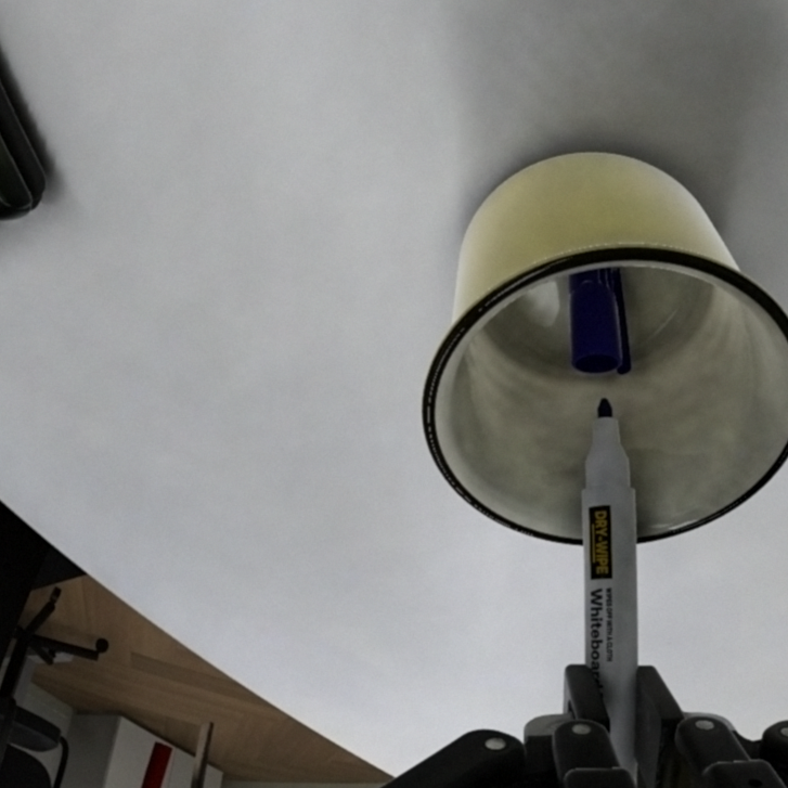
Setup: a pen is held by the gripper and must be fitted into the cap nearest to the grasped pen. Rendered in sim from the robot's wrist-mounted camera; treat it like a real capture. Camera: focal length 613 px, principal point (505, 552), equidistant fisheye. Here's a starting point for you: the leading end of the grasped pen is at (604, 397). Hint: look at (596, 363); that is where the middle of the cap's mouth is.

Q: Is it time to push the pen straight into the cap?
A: Yes. It's lined up and straight, so guide it straight in.
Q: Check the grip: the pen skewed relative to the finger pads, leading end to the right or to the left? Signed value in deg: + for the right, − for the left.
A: -1
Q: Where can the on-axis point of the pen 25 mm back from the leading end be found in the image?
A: (607, 479)
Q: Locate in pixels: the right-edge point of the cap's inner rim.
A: (618, 362)
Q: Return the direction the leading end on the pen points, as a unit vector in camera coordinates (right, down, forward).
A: [0.00, -0.99, 0.13]
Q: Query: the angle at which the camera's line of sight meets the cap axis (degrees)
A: 65
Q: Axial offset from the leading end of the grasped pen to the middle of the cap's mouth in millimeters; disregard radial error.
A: 12 mm
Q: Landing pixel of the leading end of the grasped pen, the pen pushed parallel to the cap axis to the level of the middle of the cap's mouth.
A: (601, 361)
